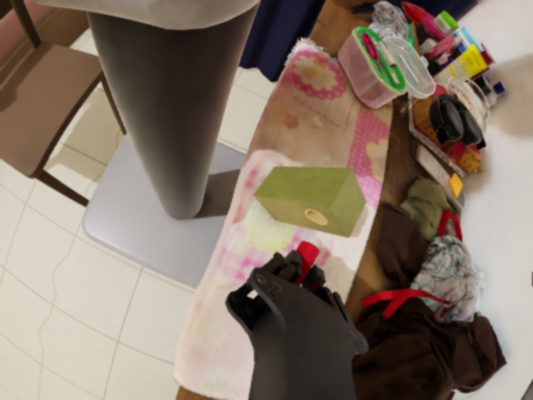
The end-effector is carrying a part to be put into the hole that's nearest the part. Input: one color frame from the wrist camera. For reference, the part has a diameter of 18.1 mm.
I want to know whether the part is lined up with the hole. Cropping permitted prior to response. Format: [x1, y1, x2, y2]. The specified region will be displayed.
[270, 200, 380, 310]
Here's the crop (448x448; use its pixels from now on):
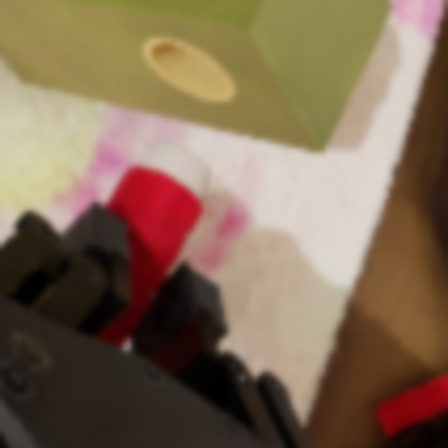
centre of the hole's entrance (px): [188, 70]
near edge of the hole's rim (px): [197, 54]
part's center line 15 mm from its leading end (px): [147, 220]
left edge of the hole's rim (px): [151, 48]
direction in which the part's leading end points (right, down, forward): [0.53, -0.76, 0.36]
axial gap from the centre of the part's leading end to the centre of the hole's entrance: 20.4 mm
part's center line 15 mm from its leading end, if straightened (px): [146, 220]
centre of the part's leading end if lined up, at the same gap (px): [143, 146]
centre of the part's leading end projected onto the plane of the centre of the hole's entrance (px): [227, 81]

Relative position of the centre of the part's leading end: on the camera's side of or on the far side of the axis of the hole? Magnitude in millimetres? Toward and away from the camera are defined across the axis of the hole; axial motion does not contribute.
Hard to tell from this view: probably between 12.0 mm to the camera's side and 2.0 mm to the camera's side. A closer look or another angle would help.

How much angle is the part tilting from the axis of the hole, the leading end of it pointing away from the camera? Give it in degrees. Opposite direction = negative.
+0.3

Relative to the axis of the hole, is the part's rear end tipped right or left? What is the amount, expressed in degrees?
right, 0.6 deg
